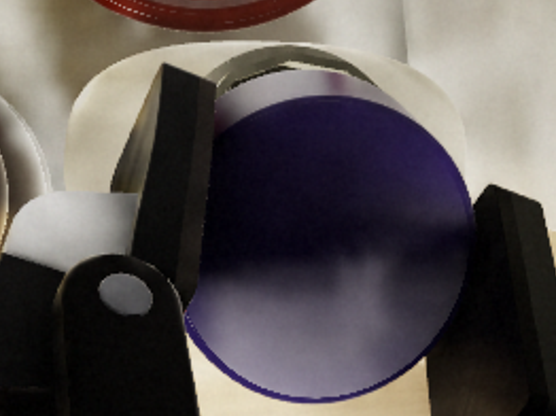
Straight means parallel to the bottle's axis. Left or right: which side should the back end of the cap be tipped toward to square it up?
Left
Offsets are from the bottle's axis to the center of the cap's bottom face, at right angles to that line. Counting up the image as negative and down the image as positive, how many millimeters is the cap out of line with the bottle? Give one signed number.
+5.3 mm
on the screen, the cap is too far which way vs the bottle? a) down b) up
a
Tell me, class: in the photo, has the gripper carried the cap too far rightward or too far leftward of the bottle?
It has carried it too far leftward.
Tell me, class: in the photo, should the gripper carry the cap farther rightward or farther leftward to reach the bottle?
It should carry it farther rightward.
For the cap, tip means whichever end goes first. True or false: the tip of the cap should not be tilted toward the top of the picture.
True
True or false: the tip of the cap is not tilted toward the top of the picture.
False
